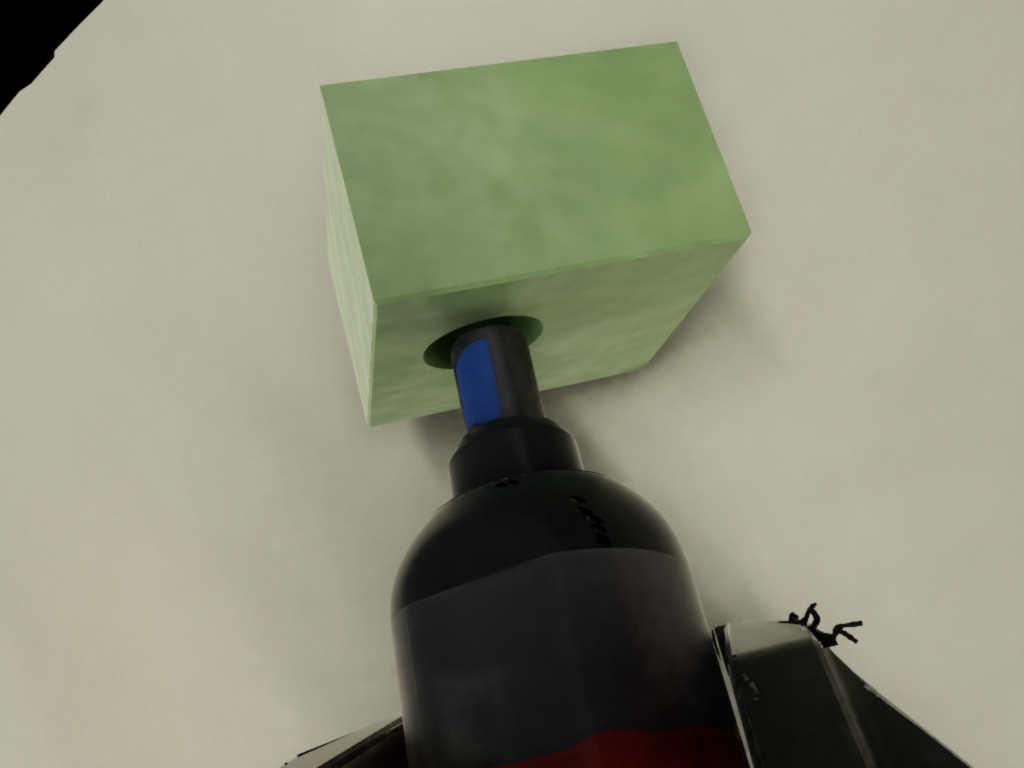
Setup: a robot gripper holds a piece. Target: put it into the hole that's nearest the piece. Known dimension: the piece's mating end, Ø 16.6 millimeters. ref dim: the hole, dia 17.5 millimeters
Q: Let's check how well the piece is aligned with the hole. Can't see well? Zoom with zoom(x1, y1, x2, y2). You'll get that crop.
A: zoom(290, 208, 850, 768)
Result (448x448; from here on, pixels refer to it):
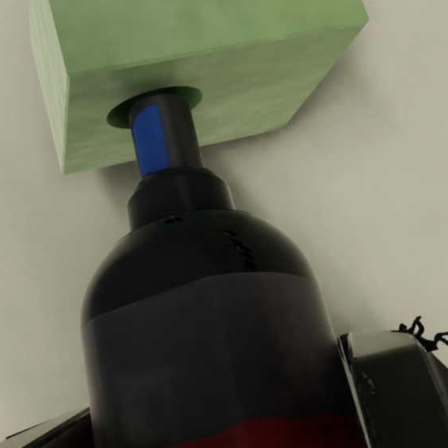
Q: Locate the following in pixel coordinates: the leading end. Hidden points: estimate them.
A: [158, 110]
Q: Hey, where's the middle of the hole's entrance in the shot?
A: [154, 108]
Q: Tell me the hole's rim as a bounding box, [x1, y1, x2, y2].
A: [106, 86, 202, 128]
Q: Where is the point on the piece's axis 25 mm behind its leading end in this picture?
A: [188, 248]
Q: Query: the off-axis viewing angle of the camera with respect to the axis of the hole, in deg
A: 70°
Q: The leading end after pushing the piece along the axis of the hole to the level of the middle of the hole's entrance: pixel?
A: [154, 94]
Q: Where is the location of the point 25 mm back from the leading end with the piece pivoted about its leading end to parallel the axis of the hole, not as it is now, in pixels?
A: [200, 254]
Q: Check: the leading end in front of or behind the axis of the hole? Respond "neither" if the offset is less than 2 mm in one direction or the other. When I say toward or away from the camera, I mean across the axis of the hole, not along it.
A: In front
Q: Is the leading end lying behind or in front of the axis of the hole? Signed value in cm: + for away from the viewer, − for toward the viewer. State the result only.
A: -0.7
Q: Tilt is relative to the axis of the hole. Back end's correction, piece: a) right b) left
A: a
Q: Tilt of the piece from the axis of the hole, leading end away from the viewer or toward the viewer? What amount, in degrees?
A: Away, 12°
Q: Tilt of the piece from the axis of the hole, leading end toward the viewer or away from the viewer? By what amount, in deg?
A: Away, 12°
